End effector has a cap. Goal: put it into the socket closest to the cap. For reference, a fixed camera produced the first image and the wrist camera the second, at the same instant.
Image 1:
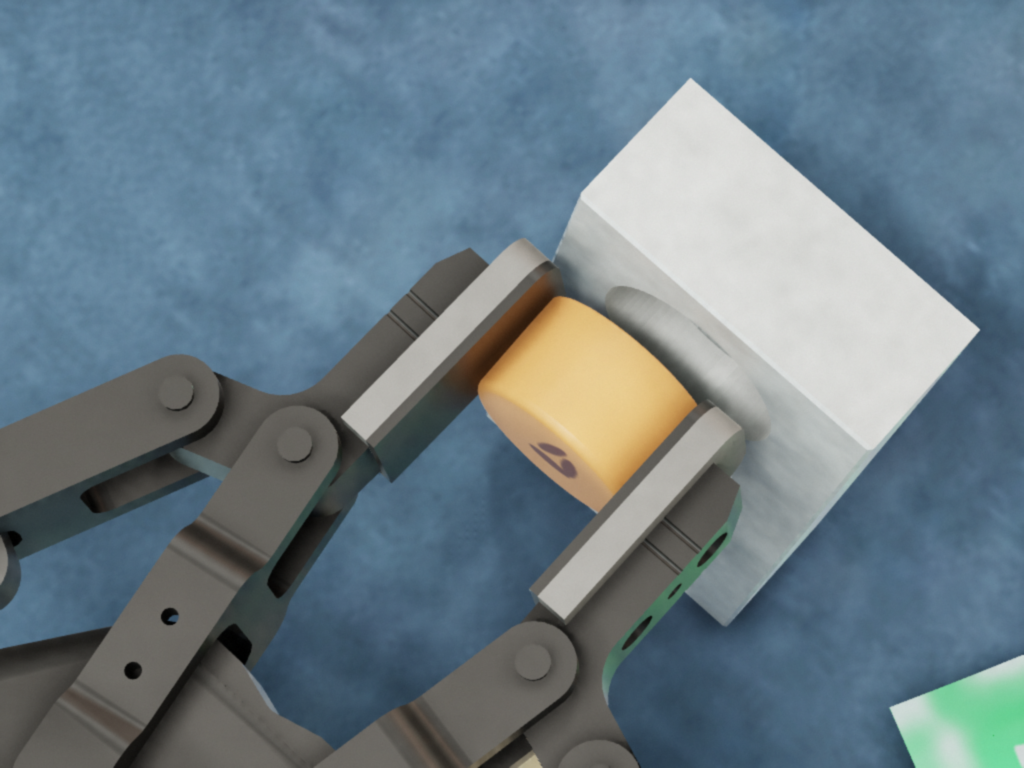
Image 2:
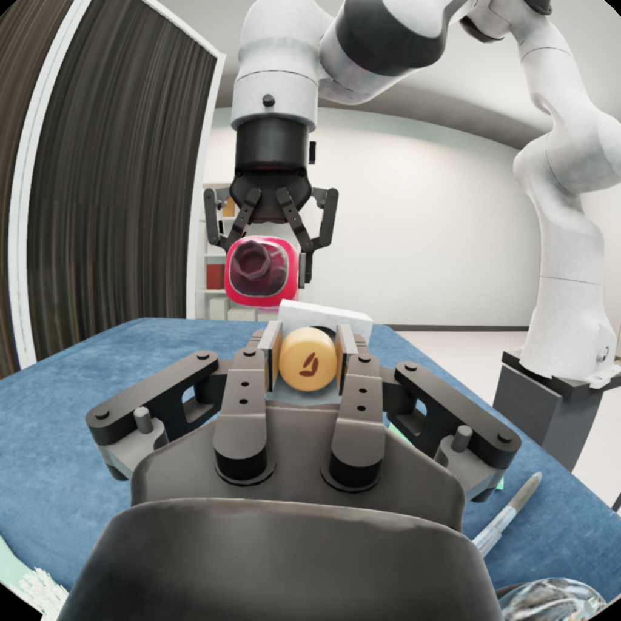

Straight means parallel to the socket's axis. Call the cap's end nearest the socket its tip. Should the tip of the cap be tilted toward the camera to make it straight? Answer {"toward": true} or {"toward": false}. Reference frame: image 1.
{"toward": false}

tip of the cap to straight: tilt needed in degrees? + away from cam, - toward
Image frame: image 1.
+5°

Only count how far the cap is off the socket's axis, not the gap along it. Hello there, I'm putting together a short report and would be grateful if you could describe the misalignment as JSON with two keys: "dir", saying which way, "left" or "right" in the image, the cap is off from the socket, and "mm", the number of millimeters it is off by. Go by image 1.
{"dir": "left", "mm": 5.9}

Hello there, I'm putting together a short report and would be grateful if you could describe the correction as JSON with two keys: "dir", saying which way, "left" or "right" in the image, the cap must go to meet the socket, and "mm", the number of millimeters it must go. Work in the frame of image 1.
{"dir": "right", "mm": 5.9}

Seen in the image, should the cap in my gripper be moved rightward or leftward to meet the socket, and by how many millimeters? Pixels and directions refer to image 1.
Rightward, 5.9 mm
